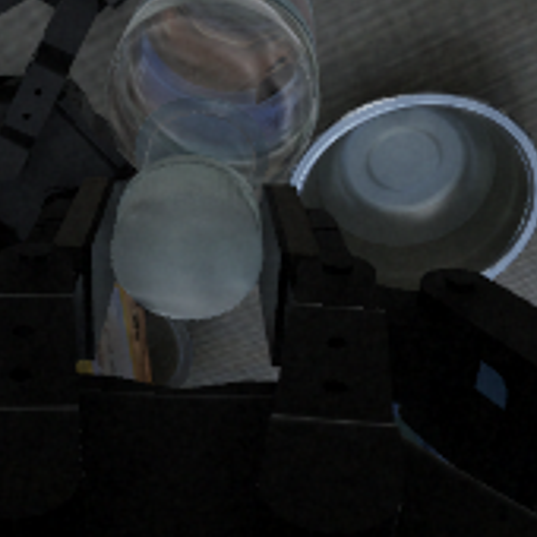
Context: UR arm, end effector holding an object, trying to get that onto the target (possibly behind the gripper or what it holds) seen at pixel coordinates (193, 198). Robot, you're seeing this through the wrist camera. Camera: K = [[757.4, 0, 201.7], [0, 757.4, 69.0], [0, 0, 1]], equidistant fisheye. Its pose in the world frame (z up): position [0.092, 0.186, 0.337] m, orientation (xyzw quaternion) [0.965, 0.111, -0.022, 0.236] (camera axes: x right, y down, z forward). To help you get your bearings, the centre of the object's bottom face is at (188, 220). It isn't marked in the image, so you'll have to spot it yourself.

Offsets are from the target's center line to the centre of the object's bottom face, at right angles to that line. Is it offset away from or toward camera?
Away
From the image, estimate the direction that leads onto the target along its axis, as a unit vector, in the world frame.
[0.00, 0.00, -1.00]
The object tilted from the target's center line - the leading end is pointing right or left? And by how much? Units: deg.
3° left
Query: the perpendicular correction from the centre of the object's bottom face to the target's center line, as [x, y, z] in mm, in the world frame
[0.1, 2.2, 0.0]
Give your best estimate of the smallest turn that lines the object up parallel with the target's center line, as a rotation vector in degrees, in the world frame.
[10, -2, 0]
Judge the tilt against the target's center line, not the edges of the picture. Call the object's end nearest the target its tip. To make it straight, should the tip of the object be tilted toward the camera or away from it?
The tip should be tilted 10° toward the camera.
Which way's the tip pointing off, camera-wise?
Away from the camera.
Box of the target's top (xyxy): [136, 149, 251, 242]
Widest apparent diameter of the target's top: 116 px
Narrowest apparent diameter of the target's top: 91 px
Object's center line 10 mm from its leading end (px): (186, 244)
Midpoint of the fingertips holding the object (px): (188, 237)
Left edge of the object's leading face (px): (116, 209)
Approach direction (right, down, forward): [0.10, -0.45, 0.89]
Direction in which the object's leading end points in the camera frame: [0.02, -0.30, 0.95]
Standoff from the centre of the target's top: 5.2 mm
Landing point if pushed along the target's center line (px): (191, 206)
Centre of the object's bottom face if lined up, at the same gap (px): (191, 212)
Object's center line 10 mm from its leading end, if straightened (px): (183, 251)
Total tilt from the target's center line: 10°
